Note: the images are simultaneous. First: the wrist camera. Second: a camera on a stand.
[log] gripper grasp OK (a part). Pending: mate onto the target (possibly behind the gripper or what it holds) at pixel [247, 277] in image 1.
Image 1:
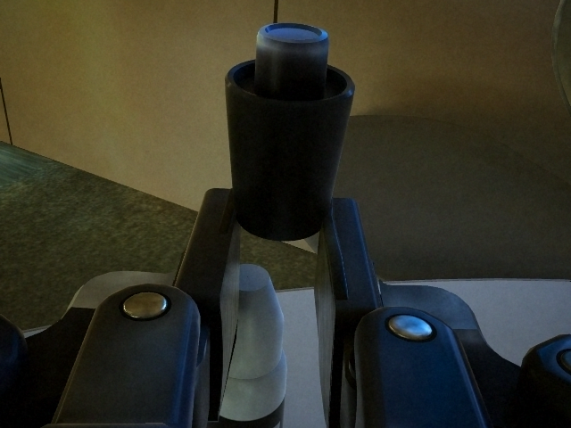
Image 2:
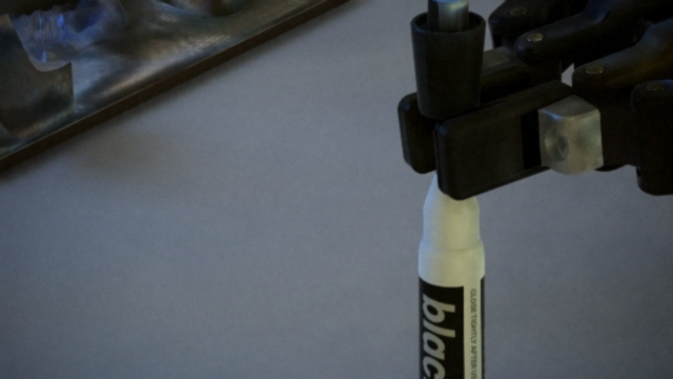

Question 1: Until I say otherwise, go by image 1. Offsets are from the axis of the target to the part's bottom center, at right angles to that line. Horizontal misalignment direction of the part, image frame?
right
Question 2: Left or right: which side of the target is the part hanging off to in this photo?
right
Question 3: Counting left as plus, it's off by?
-5.2 mm
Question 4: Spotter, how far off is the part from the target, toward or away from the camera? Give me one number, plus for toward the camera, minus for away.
+2.4 mm
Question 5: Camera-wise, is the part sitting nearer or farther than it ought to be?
nearer
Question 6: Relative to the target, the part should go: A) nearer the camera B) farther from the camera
B
